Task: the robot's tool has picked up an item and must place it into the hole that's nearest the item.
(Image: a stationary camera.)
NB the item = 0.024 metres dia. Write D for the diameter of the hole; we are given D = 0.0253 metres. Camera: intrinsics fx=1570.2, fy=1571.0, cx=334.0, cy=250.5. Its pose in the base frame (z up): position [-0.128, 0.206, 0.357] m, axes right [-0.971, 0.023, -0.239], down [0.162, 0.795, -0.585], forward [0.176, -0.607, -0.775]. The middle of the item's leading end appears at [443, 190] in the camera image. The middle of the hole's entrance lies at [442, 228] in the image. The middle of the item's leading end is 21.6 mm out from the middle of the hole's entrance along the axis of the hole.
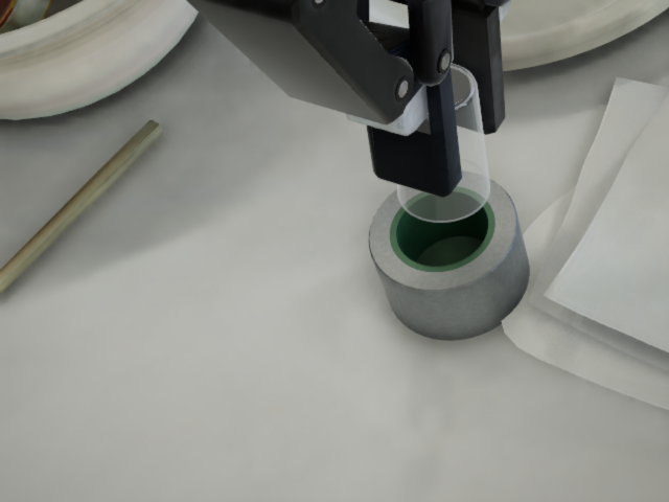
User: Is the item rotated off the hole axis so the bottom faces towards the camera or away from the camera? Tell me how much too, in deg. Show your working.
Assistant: If it were straight, the item would be seen about 40° from end-on
It's seen about 47° from end-on
Its tail end leans 47 - 40 = 7° away from the camera, so its bottom points towards the camera
Answer: Towards, 7°
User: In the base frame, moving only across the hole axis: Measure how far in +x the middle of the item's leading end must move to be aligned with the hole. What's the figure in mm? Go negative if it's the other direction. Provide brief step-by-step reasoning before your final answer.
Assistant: Move right ≈ -3.4 mm, along [-0.99, -0.17, 0.00]
Move away from the camera ≈ 5.4 mm, along [0.17, -0.99, 0.00]
x: -3.4 × -0.99 + 5.4 × 0.17 = 4.3 mm
Answer: 4.3
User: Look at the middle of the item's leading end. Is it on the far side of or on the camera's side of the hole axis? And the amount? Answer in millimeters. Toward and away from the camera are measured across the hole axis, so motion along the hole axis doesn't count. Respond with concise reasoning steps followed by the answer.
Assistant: Bottom at [443, 190], hole at [442, 228]
Gap along the axis ≈ 21.6 mm
Pushed straight in, it lands at [458, 239]
Its miss has a component of 15.8 px towards the camera
Scale that way ≈ 2.91 px/mm
Offset = 15.8 / 2.91 = 5.4 mm
Answer: Camera's side, 5.4 mm
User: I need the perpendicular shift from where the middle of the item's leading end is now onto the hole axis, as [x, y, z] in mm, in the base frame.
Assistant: [4.2, -4.8, 0.0]
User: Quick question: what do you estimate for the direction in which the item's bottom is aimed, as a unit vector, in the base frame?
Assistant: [0.13, 0.14, -0.98]
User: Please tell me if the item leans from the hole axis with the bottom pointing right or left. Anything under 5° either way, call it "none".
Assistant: Left
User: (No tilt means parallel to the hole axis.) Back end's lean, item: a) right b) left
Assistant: a
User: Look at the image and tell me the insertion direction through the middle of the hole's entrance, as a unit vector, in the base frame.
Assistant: [0.00, 0.00, -1.00]
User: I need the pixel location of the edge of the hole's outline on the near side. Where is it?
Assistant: [452, 264]
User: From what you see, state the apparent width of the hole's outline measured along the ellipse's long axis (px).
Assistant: 94 px
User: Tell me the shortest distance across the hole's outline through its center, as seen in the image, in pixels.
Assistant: 73 px
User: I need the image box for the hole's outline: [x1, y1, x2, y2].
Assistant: [396, 191, 488, 266]
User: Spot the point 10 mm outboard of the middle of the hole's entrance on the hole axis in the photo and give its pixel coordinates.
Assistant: [435, 205]
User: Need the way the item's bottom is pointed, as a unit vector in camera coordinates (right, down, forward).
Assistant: [0.12, 0.70, 0.70]
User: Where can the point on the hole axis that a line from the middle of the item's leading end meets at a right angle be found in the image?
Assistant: [426, 178]
